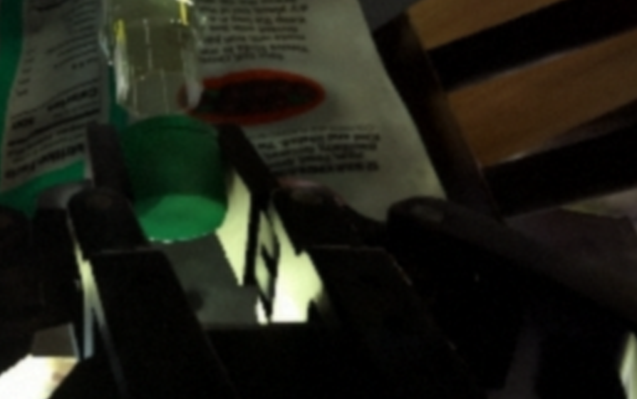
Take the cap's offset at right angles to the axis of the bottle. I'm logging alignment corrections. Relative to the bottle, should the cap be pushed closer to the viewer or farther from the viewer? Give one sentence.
It should be pushed closer to the viewer.
